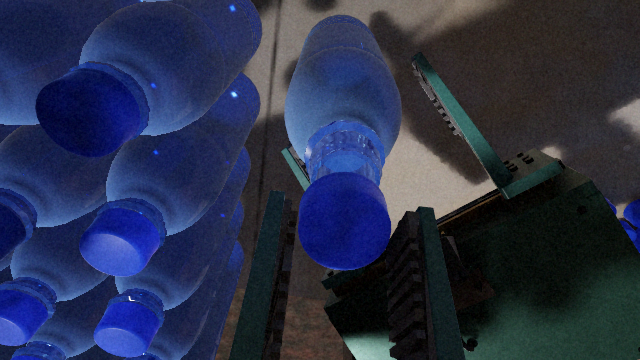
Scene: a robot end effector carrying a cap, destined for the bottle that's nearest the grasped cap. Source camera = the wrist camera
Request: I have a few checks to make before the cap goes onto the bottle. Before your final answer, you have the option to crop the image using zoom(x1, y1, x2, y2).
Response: zoom(240, 80, 420, 260)
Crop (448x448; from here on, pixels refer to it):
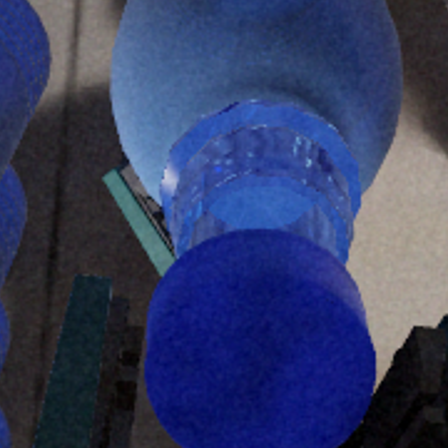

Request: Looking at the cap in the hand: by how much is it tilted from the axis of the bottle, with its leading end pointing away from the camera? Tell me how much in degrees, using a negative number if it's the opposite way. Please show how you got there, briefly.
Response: If it were straight, the cap would be seen about 37° from end-on
It's seen about 30° from end-on
Its rear end leans 37 - 30 = 7° toward the camera, so its leading end points away from the camera
=> 7

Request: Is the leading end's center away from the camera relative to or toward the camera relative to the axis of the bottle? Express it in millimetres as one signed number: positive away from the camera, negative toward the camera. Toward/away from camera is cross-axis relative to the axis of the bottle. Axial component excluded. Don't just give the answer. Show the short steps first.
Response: Leading end at (255, 328), bottle at (262, 250)
Gap along the axis ≈ 11.0 mm
Pushed straight on, it lands at (254, 281)
Its miss has a component of 30.7 px away from the camera
Scale that way ≈ 5.86 px/mm
Offset = 30.7 / 5.86 = 5.2 mm
=> 5.2

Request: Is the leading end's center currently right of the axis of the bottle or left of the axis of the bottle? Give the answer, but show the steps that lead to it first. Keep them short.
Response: Leading end at (255, 328), bottle at (262, 250)
Gap along the axis ≈ 11.0 mm
Pushed straight on, it lands at (254, 281)
Its miss has a component of 9.3 px left
Scale that way ≈ 7.03 px/mm
Offset = 9.3 / 7.03 = 1.3 mm
=> Left

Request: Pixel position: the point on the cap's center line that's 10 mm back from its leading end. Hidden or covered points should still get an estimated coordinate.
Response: (259, 368)

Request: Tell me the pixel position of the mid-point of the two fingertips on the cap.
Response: (262, 356)

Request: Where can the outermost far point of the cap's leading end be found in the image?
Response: (259, 418)

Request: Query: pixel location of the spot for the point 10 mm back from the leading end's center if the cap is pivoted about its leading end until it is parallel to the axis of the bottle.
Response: (257, 376)

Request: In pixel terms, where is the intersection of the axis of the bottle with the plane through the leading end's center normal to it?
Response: (264, 295)
